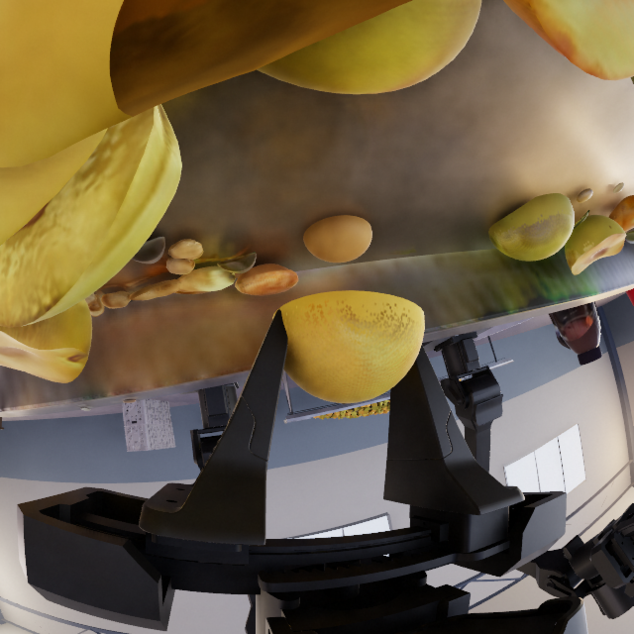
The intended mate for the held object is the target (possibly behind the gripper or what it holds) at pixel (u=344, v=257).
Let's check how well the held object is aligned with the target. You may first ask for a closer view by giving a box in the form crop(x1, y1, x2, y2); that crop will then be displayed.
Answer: crop(230, 210, 480, 460)
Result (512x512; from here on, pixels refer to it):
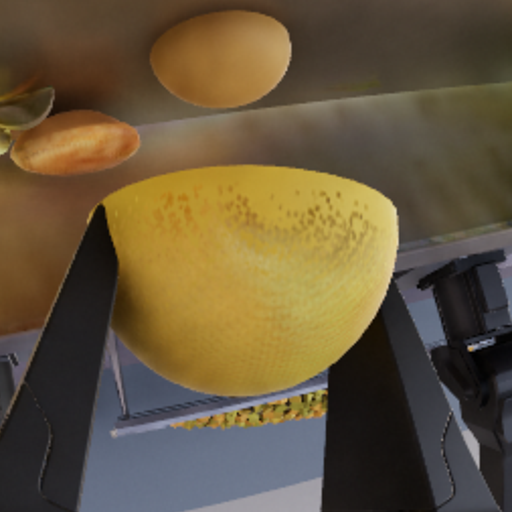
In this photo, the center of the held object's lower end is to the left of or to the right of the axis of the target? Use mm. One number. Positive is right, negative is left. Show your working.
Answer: Leading end at (243, 234), target at (234, 96)
Gap along the axis ≈ 32.1 mm
Pushed straight on, it lands at (205, 89)
Its miss has a component of 26.1 px left
Scale that way ≈ 4.72 px/mm
Offset = 26.1 / 4.72 = 5.5 mm
Answer: -5.5
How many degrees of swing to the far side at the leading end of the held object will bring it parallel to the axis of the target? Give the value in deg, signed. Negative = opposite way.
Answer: -6
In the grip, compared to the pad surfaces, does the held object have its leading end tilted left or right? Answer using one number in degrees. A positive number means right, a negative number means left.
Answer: 0
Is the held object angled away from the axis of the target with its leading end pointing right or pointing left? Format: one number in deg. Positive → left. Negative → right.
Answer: -15
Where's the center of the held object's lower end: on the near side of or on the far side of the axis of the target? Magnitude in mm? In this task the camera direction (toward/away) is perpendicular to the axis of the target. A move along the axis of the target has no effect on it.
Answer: 6.4 mm to the near side
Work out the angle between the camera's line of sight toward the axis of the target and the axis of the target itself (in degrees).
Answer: 62
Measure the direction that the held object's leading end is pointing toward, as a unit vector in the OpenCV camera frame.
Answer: [0.06, -0.93, 0.36]
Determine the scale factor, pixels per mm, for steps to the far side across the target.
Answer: 2.2
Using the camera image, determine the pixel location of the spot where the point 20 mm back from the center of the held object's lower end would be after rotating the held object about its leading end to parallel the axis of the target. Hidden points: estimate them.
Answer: (268, 337)
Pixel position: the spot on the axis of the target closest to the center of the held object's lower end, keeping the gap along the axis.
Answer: (273, 236)
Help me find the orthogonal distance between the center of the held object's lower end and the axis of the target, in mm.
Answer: 8.5
